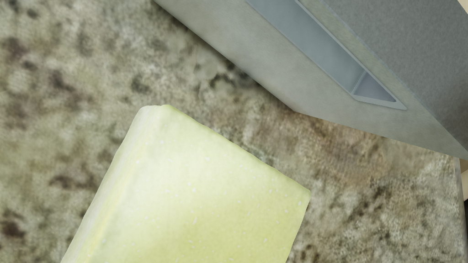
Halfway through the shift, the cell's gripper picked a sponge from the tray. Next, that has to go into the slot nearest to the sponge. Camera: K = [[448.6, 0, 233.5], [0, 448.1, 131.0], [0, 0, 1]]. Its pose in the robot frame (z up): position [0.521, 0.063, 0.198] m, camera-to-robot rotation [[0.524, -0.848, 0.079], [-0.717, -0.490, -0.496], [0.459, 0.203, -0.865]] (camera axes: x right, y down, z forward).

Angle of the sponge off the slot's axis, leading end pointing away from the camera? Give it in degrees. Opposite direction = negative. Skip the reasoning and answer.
8.1
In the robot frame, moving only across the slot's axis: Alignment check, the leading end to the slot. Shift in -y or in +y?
+y
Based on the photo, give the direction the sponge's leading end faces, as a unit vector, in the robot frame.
[0.98, 0.04, -0.19]
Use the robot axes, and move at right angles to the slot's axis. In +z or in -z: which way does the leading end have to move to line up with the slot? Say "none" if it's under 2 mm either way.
+z
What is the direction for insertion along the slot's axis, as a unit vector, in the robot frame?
[1.00, 0.00, 0.00]
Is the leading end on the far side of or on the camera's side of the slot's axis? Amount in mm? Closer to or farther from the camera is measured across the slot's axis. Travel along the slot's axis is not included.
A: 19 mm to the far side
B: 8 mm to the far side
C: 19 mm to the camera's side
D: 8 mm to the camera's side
A
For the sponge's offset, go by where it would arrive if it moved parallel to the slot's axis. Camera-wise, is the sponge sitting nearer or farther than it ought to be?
farther
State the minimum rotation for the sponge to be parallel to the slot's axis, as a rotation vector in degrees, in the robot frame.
[0, -11, -2]
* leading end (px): (232, 148)
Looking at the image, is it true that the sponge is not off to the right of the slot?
Yes
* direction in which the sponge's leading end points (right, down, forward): [0.40, -0.89, 0.22]
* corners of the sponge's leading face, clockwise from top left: (140, 102), (167, 101), (316, 189), (279, 182)
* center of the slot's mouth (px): (312, 40)
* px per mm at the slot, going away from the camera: 1.1
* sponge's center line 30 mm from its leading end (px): (197, 227)
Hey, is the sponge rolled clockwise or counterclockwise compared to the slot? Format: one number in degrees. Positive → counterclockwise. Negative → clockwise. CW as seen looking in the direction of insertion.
0.6
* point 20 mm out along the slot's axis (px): (280, 93)
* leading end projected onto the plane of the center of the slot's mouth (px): (292, 50)
